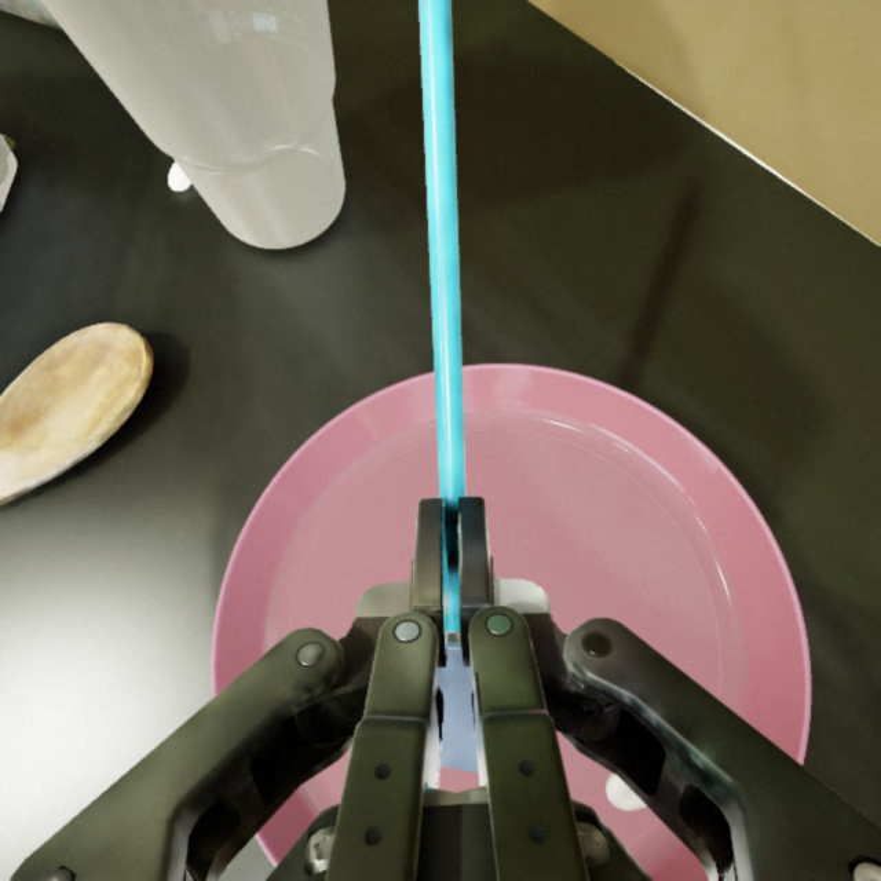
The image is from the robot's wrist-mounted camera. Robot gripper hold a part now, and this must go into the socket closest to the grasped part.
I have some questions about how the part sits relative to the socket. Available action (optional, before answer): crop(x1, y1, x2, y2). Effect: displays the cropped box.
crop(390, 530, 530, 670)
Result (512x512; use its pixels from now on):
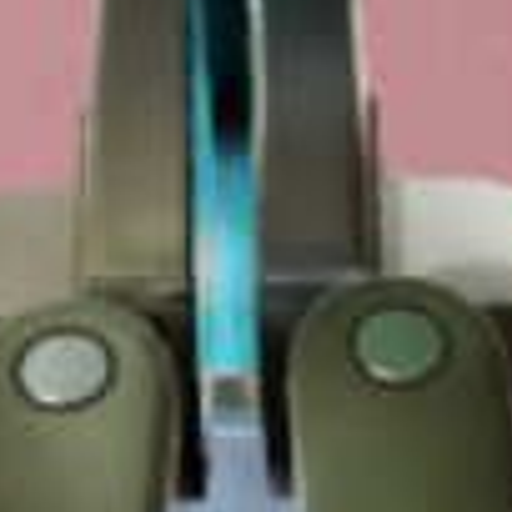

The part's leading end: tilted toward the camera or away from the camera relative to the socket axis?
away

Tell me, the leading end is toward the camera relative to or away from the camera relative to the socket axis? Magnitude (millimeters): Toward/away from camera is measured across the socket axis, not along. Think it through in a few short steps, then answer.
Leading end at (248, 352), socket at (246, 391)
Gap along the axis ≈ 2.0 mm
Pushed straight in, it lands at (248, 377)
Its miss has a component of 13.8 px away from the camera
Scale that way ≈ 4.56 px/mm
Offset = 13.8 / 4.56 = 3.0 mm
Answer: away, 3.0 mm

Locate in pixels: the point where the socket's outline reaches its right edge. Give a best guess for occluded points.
(297, 390)

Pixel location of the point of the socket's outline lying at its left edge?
(196, 392)

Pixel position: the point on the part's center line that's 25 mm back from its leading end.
(237, 60)

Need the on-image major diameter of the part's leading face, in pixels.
91 px

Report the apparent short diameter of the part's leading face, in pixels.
50 px

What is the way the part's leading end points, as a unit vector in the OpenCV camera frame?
[0.04, 0.97, 0.25]

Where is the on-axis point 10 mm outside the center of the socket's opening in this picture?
(242, 263)

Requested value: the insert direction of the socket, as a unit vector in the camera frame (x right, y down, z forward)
[0.03, 1.00, 0.03]
